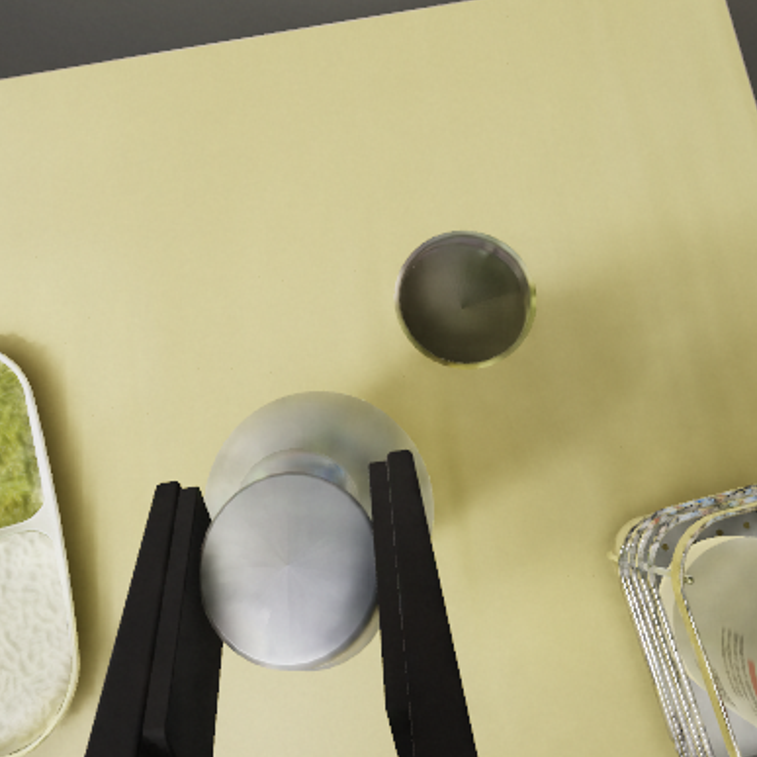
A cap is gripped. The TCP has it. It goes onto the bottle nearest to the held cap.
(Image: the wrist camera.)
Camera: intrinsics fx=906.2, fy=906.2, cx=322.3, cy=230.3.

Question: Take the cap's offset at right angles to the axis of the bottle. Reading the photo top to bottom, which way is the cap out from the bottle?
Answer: Toward the bottom
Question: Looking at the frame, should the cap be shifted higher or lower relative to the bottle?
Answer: Higher
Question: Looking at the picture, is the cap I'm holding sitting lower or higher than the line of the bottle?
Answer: lower
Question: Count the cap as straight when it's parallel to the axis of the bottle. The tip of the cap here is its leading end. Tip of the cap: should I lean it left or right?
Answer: Left.
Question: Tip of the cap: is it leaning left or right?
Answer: Right.
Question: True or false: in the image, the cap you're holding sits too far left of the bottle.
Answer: False
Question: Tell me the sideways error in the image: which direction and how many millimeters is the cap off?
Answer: Right, 6.9 mm
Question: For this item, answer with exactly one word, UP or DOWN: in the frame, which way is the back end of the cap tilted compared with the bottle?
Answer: UP
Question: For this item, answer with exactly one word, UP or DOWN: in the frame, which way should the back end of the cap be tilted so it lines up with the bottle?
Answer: DOWN
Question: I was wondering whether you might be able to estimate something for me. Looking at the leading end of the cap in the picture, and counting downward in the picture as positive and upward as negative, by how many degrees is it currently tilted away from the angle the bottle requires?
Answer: +10°
